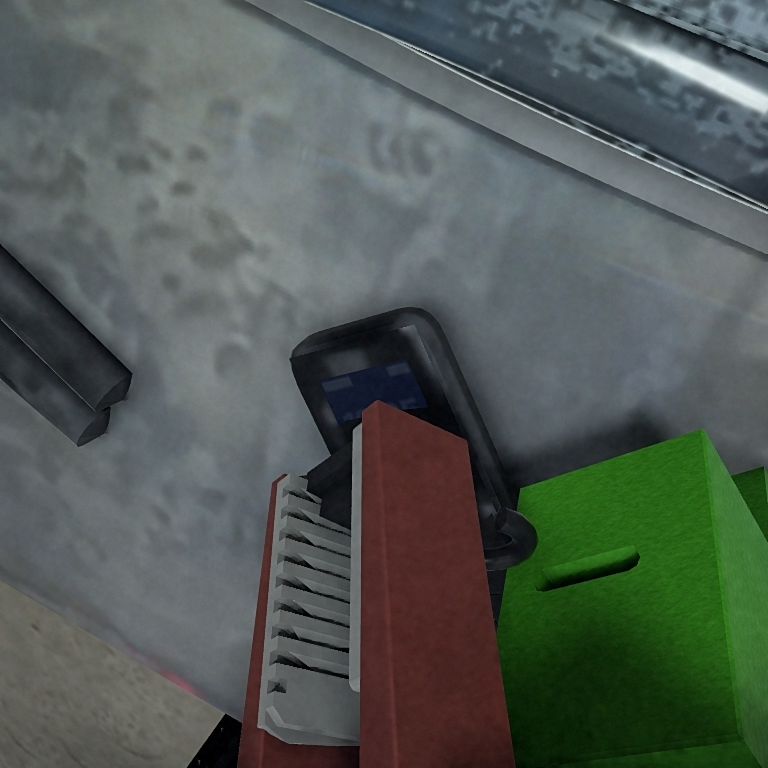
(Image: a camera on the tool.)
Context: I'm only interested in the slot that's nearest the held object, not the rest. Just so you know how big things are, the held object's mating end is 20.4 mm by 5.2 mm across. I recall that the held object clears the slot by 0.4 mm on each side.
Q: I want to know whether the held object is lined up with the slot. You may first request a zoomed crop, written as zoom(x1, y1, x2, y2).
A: zoom(250, 280, 720, 750)
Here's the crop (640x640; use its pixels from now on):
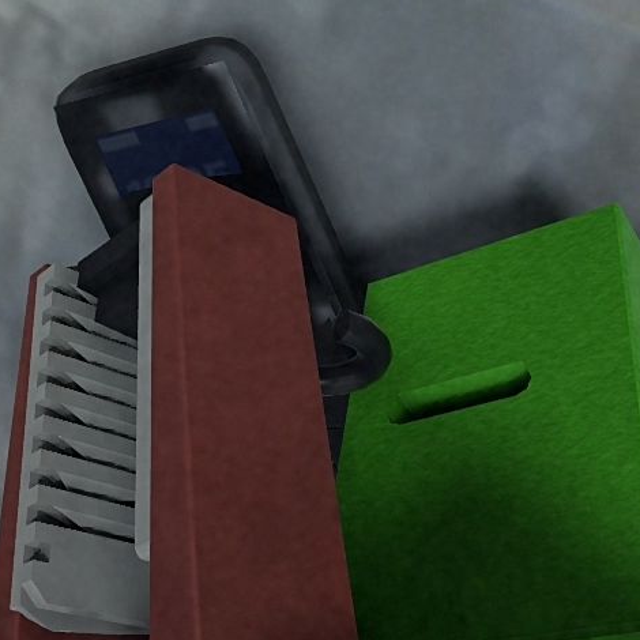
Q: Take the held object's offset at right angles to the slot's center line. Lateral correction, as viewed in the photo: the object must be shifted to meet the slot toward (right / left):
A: Right
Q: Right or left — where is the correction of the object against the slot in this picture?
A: Right
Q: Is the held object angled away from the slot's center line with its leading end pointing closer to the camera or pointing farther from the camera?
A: farther
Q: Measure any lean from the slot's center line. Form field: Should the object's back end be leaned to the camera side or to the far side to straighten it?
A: The back end should be leaned 8° to the far side.
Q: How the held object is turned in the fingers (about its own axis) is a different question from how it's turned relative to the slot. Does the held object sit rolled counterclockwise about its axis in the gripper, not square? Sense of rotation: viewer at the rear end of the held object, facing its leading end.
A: no
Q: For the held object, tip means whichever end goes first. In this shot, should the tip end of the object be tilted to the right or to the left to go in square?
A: It should be tilted to the left.
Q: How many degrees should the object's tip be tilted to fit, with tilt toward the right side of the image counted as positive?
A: -21°
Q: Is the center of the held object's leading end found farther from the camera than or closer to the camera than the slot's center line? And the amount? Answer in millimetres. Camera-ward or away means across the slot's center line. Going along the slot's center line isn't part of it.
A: 4 mm farther
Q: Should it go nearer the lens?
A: Yes
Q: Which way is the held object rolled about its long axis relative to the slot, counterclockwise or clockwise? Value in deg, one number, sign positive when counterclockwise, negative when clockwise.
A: -4
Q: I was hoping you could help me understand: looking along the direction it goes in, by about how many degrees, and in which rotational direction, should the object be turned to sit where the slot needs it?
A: 4° counterclockwise
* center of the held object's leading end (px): (370, 379)
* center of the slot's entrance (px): (457, 393)
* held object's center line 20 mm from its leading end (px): (260, 325)
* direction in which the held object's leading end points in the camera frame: [0.79, 0.45, 0.43]
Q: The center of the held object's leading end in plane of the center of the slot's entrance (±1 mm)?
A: no
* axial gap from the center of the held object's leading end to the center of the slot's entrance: 7 mm
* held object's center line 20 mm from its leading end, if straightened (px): (295, 276)
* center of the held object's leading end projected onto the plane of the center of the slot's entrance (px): (394, 413)
